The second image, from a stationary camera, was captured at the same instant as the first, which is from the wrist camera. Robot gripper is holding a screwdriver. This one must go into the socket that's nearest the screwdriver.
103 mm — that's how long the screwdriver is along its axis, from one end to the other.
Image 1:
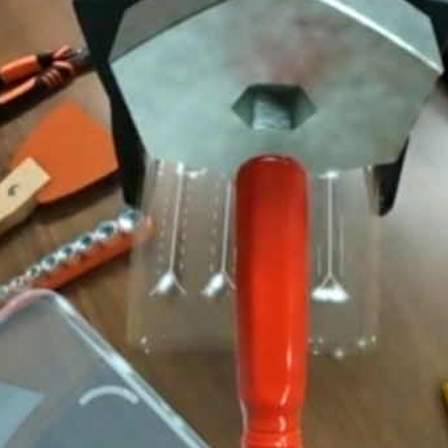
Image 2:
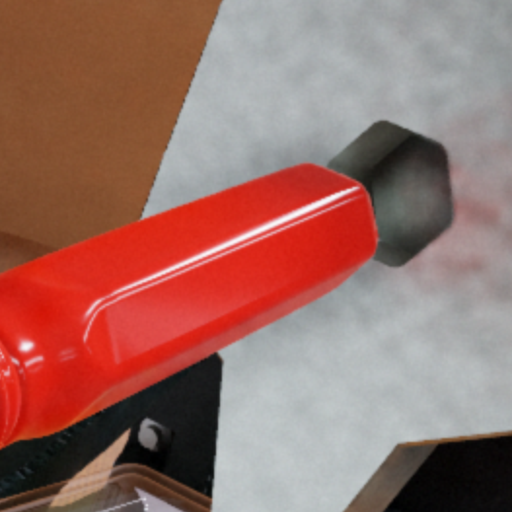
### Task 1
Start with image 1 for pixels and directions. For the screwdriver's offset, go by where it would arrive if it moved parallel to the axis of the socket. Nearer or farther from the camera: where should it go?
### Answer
nearer
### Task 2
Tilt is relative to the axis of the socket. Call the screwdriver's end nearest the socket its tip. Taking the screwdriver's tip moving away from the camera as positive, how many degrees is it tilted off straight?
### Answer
-13°
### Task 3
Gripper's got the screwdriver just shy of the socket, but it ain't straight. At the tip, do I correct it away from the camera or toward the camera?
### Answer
Away
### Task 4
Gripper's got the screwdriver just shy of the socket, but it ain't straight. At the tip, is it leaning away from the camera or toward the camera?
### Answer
Toward
